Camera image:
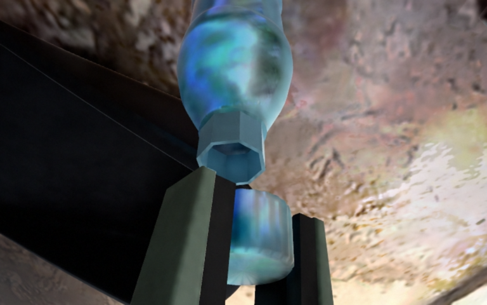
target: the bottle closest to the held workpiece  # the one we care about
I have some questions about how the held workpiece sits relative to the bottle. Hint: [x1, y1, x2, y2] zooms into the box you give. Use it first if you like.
[120, 85, 340, 305]
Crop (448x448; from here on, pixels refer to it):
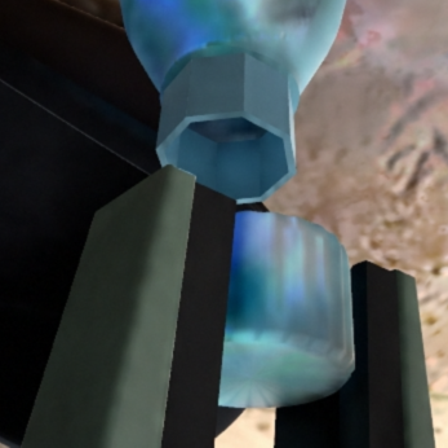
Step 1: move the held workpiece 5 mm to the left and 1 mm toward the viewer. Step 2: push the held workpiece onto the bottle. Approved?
No. Swing the held workpiece's tail end 7 degrees toward the viewer, pivoting on its leading end. Then make that move, and guide it straight on.
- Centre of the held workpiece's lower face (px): (253, 260)
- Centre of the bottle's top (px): (227, 161)
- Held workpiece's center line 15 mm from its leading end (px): (251, 347)
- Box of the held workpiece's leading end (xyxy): [157, 209, 349, 301]
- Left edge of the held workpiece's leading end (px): (157, 257)
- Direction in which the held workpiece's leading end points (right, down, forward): [0.02, -0.79, 0.61]
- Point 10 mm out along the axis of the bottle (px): (225, 203)
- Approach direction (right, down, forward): [0.01, -0.71, 0.70]
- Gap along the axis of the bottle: 21 mm
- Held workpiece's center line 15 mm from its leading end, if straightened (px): (252, 342)
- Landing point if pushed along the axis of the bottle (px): (253, 167)
